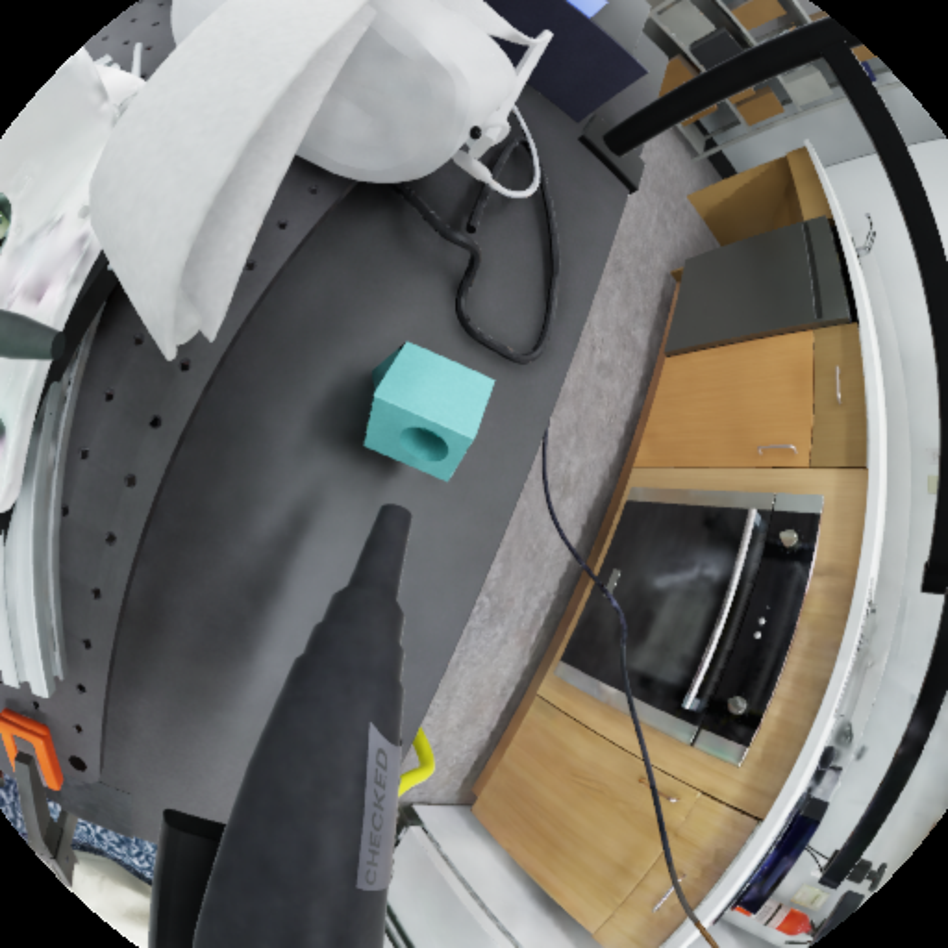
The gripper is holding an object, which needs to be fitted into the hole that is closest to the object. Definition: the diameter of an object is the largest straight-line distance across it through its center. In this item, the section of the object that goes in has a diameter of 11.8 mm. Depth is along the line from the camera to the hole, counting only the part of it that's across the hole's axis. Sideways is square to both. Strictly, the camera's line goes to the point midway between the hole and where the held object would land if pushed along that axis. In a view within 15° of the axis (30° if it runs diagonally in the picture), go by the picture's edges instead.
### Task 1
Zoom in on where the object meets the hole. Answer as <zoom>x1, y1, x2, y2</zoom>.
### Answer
<zoom>260, 360, 590, 690</zoom>
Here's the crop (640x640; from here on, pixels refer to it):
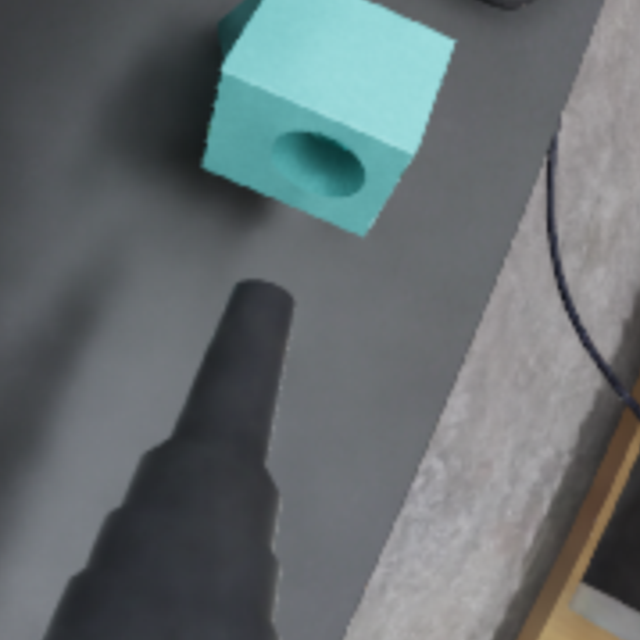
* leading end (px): [263, 298]
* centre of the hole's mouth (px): [317, 165]
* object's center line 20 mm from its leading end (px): [228, 418]
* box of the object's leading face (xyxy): [231, 279, 296, 317]
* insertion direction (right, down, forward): [0.26, -0.79, 0.55]
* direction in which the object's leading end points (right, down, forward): [0.14, -0.77, 0.62]
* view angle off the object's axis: 60°
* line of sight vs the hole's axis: 55°
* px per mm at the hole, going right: 5.7
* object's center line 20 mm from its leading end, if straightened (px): [215, 418]
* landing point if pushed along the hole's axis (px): [325, 153]

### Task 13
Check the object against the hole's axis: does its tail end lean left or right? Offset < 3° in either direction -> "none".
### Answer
right

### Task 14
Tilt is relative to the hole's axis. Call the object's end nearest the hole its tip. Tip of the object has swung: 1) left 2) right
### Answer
1

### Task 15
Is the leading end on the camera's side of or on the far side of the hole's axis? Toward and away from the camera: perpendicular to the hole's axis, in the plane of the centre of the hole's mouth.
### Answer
camera's side

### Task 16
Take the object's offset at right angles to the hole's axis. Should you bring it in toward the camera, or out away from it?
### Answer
Out away from it

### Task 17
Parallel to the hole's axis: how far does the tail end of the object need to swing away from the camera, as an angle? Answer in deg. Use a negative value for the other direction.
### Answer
6

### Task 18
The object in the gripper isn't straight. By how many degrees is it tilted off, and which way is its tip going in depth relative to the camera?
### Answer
6°, tip away from the camera
